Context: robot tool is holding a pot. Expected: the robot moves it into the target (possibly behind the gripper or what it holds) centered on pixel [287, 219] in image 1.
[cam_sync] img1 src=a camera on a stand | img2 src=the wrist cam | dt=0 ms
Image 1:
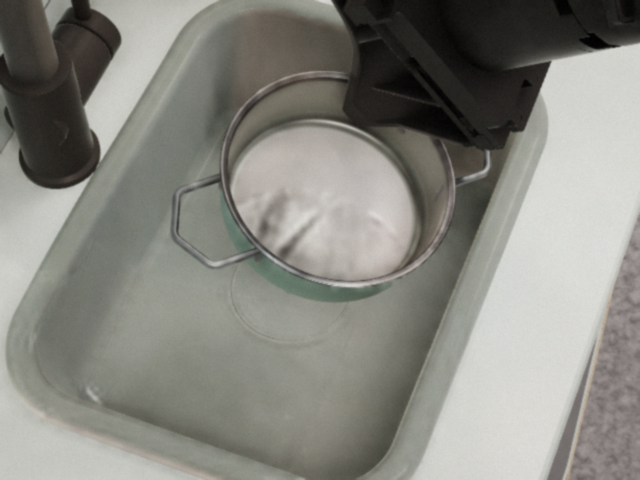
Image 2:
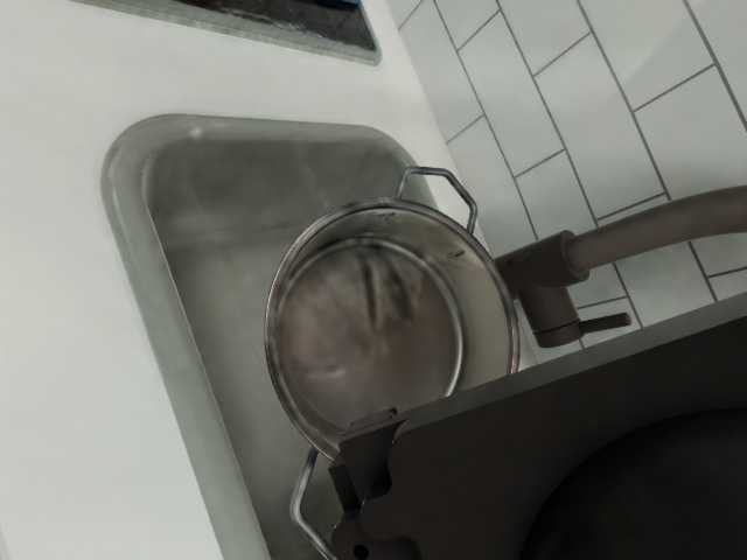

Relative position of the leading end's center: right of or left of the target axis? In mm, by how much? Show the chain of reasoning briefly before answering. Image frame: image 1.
Leading end at [323, 208], target at [287, 219]
Gap along the axis ≈ 22.8 mm
Pushed straight in, it lands at [325, 237]
Its miss has a component of 36.4 px right
Scale that way ≈ 2.3 px/mm
Offset = 36.4 / 2.3 = 15.8 mm
Answer: 15.8 mm right
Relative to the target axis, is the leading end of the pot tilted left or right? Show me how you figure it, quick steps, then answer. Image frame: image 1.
Leading end at [323, 208]
30 mm back along its center line: [339, 176]
If it were straight, that would be at [321, 168]
The difference has a component of 17.9 px right
At about 2.47 px/mm, that's 17.9 / 2.47 = 7.2 mm
Its tail end leans asin(7.2 / 30) = 14° that way, so its leading end points left
Answer: Left
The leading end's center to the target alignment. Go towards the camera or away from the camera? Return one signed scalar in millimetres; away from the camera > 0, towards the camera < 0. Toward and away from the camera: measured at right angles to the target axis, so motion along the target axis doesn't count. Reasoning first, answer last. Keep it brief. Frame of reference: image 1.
Image 1: leading end at [323, 208], target at [287, 219]
Image 2: leading end at [375, 336], target at [376, 338]
Let g be the gap along the axis, d the offset away from image 1's camera, and s the offset to the right in image 1
s ≈ 15.8 mm
In image 1 it looks 3.1 mm out along the axis: 0.55 g + 0.84 d - 0.02 s = 3.1
In image 2 it looks -0.9 mm across the axis (down is positive): 0.85 d + 0.53 s = -0.9
Solving: g = 22.9 mm, d = -10.9 mm
Answer: 10.9
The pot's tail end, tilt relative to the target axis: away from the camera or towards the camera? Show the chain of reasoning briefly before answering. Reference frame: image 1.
Leading end at [323, 208]
30 mm back along its center line: [339, 176]
If it were straight, that would be at [321, 168]
The difference has a component of 7.8 px towards the camera
At about 2.03 px/mm, that's 7.8 / 2.03 = 3.8 mm
Its tail end leans asin(3.8 / 30) = 7° that way, so its leading end points away from the camera
Answer: Towards
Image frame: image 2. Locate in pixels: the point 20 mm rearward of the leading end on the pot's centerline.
[396, 330]
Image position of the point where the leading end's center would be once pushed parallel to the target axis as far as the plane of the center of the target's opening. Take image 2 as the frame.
[345, 345]
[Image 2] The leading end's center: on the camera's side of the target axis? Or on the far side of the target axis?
Camera's side
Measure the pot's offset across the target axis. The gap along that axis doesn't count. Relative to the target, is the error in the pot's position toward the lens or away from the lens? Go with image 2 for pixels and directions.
Toward the lens
